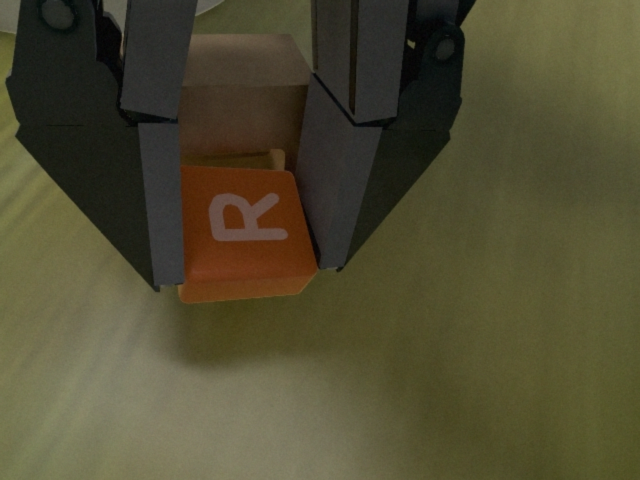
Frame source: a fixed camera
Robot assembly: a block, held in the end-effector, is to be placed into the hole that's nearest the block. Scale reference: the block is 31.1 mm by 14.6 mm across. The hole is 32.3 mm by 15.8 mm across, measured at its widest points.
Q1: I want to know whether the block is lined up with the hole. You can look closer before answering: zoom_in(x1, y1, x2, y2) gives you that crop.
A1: zoom_in(60, 90, 320, 350)
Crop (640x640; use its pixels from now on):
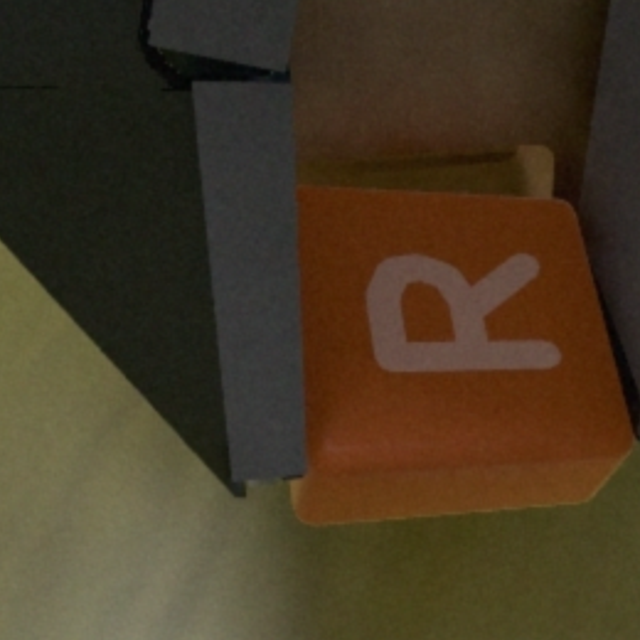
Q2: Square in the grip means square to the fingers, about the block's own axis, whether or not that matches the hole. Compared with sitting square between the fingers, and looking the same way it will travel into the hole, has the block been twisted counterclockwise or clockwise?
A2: clockwise
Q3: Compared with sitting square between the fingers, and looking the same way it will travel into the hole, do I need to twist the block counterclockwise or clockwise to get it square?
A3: counterclockwise
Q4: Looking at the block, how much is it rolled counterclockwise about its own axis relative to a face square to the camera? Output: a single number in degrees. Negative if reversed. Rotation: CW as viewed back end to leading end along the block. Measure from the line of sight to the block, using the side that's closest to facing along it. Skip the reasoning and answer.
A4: -19
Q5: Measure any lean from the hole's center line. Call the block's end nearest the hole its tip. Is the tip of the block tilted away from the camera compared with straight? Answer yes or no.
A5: no
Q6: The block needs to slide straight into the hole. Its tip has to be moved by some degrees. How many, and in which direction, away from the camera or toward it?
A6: 15 degrees, away from the camera.
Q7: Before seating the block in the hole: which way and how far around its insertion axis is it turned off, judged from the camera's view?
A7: clockwise 13°
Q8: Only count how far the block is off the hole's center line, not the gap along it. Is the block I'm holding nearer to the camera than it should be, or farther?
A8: It's nearer than it should be.
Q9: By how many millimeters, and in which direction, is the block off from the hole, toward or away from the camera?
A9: 3.3 mm toward the camera
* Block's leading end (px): (421, 226)
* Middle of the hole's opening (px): (413, 211)
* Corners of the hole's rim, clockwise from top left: (254, 166), (555, 142), (548, 250), (275, 279)
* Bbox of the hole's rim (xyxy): [254, 142, 555, 279]
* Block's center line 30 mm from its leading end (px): (469, 480)
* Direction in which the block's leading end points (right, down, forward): [-0.24, -0.87, 0.44]
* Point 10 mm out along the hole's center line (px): (426, 269)
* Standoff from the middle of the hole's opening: 6.8 mm
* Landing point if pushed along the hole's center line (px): (412, 188)
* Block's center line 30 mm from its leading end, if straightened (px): (471, 436)
